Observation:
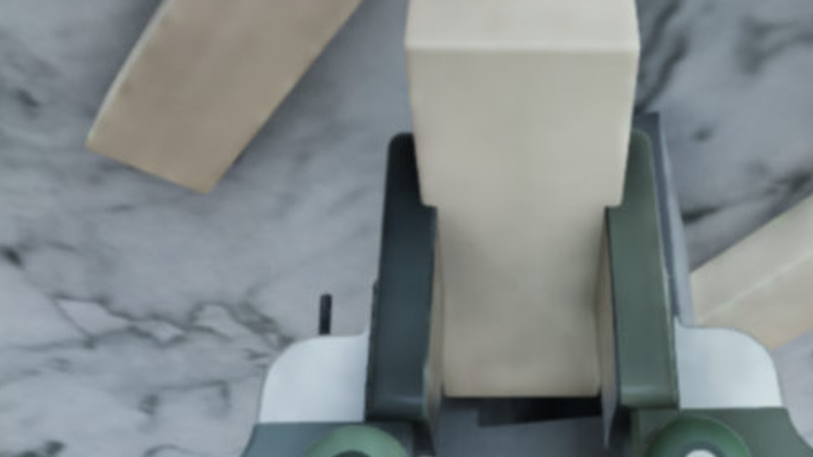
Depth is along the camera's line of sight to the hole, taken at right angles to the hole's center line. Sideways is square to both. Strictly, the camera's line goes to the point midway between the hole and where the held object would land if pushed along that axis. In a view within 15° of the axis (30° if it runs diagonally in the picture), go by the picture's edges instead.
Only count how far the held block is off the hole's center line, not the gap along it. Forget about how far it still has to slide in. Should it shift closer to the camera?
Yes

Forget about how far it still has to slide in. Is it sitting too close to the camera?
No

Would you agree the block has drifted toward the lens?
No

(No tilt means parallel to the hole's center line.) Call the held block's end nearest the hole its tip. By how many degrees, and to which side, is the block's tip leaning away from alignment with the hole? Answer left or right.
13.4 degrees, left

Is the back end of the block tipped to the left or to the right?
right

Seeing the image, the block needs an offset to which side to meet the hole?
The right

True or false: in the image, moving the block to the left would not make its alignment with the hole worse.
False

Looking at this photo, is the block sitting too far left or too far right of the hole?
It's sitting too far left.
